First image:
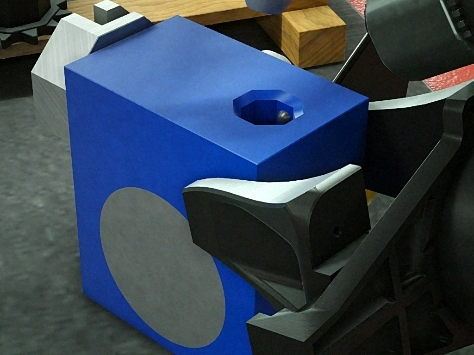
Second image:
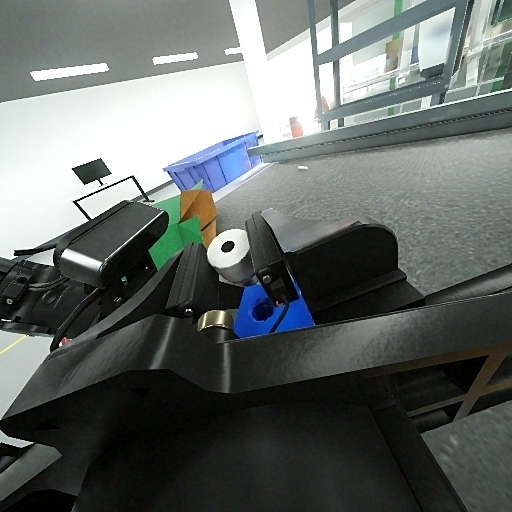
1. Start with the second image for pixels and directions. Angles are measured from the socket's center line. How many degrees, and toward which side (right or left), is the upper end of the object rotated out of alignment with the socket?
7° to the left
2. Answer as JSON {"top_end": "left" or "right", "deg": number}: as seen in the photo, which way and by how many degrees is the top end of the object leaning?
{"top_end": "left", "deg": 7}
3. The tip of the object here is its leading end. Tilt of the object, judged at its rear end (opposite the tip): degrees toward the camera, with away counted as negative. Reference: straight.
16°
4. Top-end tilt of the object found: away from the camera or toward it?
The top end is tilted 16° toward the camera.
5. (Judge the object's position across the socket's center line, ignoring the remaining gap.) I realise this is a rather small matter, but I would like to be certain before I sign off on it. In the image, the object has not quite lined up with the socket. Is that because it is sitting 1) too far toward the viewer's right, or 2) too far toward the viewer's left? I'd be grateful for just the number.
1
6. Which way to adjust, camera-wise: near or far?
Far.
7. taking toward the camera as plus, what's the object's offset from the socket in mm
+2 mm
